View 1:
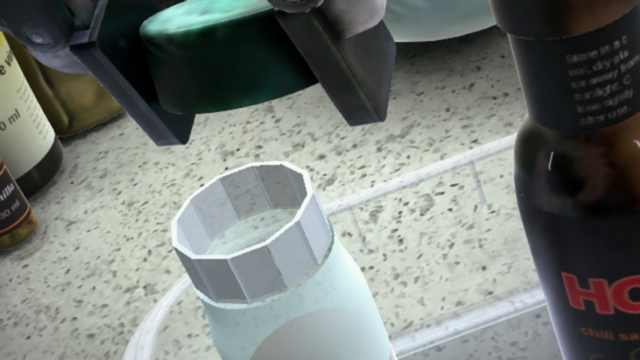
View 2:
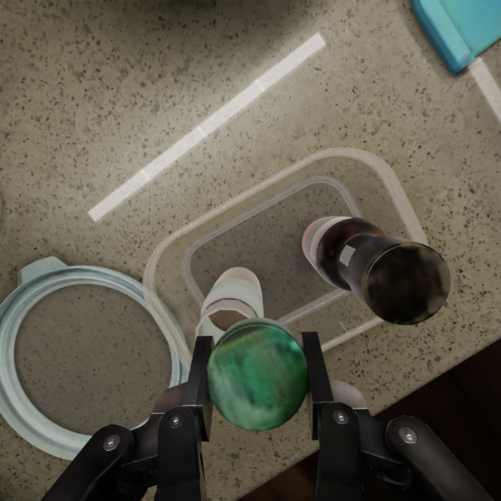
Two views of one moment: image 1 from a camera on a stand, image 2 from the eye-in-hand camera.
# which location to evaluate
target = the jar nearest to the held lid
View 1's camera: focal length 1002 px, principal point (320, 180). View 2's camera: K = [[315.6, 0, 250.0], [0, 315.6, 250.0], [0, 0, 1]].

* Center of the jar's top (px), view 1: (240, 207)
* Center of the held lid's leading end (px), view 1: (256, 79)
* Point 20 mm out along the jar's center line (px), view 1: (208, 140)
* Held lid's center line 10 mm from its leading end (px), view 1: (244, 34)
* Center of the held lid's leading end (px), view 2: (258, 365)
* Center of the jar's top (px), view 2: (227, 338)
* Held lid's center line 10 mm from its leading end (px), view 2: (257, 370)
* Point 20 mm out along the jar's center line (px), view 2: (223, 355)
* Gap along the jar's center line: 0.0331 m
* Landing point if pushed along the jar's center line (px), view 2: (258, 335)
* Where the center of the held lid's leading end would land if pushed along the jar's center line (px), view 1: (308, 198)

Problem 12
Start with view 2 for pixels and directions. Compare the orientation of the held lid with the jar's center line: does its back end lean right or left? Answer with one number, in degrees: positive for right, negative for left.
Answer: -3

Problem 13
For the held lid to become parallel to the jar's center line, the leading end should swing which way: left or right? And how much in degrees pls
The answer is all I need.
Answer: 3° left

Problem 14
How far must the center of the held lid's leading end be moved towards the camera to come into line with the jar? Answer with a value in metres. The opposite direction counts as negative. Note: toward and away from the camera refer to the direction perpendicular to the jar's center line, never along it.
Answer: -0.0043

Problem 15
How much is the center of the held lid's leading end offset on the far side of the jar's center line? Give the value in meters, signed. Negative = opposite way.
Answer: -0.0043

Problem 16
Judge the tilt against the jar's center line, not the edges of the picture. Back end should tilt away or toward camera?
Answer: away

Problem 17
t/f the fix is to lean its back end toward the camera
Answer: false

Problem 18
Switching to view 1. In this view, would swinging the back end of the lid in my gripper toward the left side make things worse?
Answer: No

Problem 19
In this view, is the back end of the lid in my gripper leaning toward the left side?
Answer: No
